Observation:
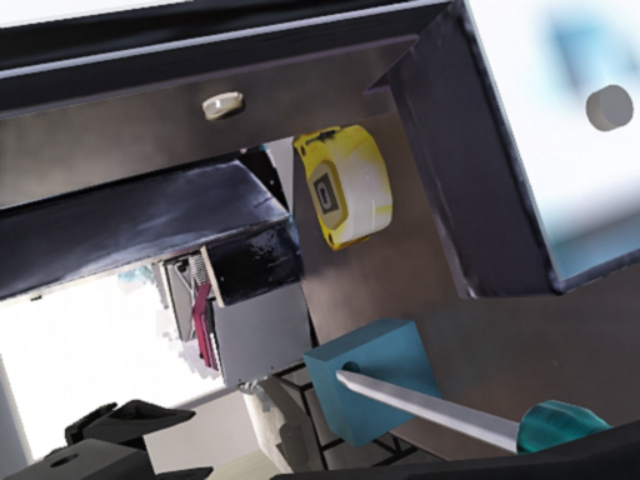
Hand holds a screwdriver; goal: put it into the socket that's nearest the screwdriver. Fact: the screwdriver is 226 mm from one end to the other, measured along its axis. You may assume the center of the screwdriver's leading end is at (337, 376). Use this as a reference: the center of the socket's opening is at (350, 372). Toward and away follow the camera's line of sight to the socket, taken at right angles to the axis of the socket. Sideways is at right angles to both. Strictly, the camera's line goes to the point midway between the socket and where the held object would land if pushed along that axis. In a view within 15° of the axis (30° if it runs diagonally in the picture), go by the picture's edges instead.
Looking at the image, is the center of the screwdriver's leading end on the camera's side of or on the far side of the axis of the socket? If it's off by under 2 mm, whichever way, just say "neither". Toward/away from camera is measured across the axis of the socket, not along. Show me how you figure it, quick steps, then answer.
Leading end at (337, 376), socket at (350, 372)
Gap along the axis ≈ 3.1 mm
Pushed straight in, it lands at (335, 375)
Its miss has a component of 13.6 px towards the camera
Scale that way ≈ 1.95 px/mm
Offset = 13.6 / 1.95 = 7.0 mm
Final answer: Camera's side
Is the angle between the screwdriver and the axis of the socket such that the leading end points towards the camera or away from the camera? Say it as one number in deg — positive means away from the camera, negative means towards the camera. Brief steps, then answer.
Leading end at (337, 376)
50 mm back along its center line: (385, 395)
If it were straight, that would be at (384, 394)
The difference has a component of 1.2 px away from the camera
At about 2.37 px/mm, that's 1.2 / 2.37 = 0.5 mm
Its tail end leans asin(0.5 / 50) = 1° that way, so its leading end points towards the camera
Final answer: -1
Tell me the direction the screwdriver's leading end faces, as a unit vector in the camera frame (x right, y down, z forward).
[-0.34, 0.09, 0.94]
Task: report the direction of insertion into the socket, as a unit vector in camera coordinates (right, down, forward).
[-0.33, 0.09, 0.94]
